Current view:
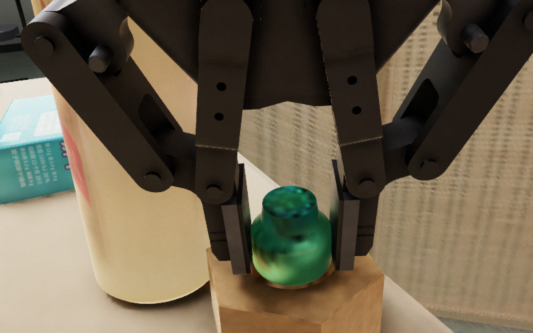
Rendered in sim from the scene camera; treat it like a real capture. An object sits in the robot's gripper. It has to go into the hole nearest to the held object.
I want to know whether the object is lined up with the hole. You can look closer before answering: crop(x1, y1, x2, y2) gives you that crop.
crop(200, 140, 390, 330)
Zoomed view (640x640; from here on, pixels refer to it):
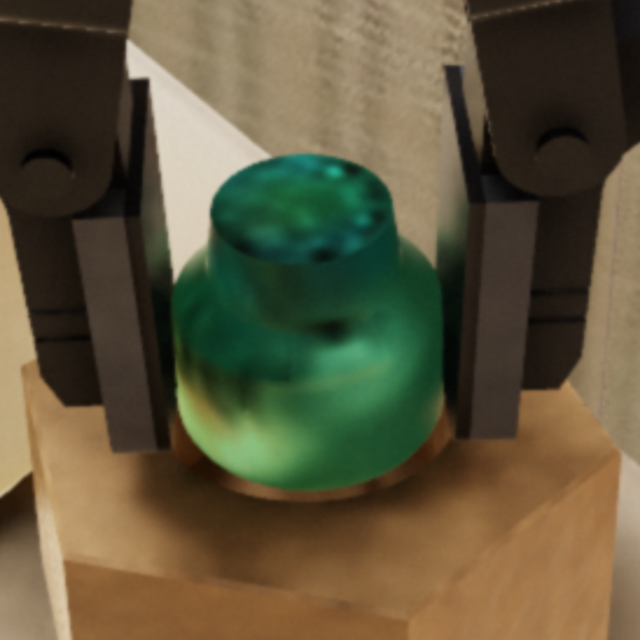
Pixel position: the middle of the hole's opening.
(305, 403)
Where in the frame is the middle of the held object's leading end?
(310, 395)
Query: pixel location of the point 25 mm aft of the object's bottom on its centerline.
(301, 229)
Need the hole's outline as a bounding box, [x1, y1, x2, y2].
[155, 321, 456, 501]
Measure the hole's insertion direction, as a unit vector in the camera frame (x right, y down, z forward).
[0.04, 0.91, 0.42]
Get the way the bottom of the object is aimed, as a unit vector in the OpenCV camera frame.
[0.07, 0.84, 0.54]
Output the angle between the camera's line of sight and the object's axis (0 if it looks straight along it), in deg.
46°
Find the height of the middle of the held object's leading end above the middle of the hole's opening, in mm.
2.4 mm
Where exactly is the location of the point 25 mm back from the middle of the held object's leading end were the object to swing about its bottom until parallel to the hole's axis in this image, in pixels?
(306, 211)
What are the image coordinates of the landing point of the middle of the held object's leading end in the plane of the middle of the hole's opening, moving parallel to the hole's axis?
(311, 412)
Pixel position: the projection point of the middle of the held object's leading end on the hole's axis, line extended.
(304, 386)
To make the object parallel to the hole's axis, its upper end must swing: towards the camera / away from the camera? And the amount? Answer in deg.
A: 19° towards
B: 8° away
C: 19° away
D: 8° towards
B
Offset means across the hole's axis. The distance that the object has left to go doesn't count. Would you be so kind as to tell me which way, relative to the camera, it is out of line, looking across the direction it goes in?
Toward the camera
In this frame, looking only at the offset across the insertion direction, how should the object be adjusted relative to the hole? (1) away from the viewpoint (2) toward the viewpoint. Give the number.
1
